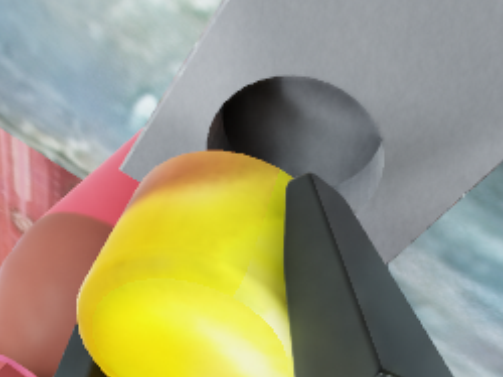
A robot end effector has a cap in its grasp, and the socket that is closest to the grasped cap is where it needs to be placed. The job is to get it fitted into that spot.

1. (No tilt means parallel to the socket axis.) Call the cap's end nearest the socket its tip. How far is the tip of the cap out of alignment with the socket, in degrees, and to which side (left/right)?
2 degrees, right
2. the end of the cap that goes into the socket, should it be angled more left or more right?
left
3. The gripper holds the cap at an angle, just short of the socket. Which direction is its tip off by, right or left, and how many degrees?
Right, 2 degrees
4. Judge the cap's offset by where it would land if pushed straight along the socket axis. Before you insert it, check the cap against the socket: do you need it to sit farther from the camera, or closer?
Farther
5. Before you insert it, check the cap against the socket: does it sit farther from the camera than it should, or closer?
Closer
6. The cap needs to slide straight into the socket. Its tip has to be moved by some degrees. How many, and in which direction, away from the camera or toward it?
3 degrees, away from the camera.
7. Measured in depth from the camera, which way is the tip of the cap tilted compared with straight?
Toward the camera
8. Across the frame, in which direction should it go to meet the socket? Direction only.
right
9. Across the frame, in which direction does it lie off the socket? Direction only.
left
